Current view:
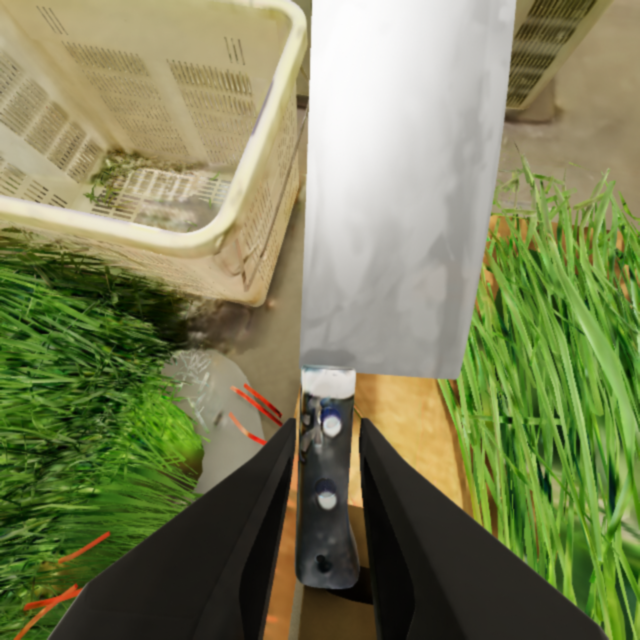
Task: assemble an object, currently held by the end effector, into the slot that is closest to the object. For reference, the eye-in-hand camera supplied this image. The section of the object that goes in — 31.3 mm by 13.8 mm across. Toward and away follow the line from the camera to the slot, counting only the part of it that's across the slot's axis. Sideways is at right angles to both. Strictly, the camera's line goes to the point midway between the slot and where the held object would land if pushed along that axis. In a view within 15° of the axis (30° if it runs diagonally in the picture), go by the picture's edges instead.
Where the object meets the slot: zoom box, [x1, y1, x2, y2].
[160, 330, 470, 640]
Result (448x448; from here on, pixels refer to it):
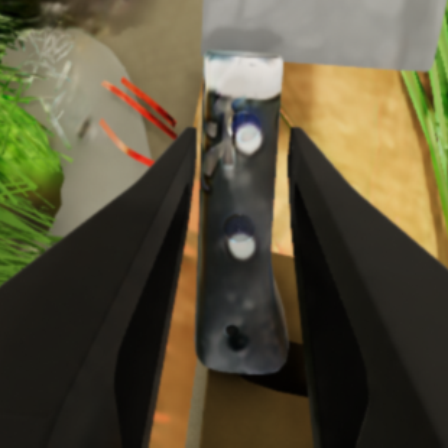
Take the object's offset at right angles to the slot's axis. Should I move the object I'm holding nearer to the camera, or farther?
I should move it farther.
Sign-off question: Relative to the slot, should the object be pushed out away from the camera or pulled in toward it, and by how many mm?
Out away from the camera, 7.8 mm
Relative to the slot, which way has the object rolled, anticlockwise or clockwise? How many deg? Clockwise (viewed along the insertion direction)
anticlockwise, 1.9°
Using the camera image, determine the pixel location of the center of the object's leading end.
(233, 359)
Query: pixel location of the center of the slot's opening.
(284, 364)
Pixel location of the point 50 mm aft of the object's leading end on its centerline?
(255, 220)
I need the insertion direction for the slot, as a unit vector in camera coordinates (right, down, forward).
[-0.20, 0.97, 0.14]
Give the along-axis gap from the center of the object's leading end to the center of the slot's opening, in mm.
1.4 mm
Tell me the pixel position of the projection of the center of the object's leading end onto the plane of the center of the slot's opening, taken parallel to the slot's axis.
(232, 362)
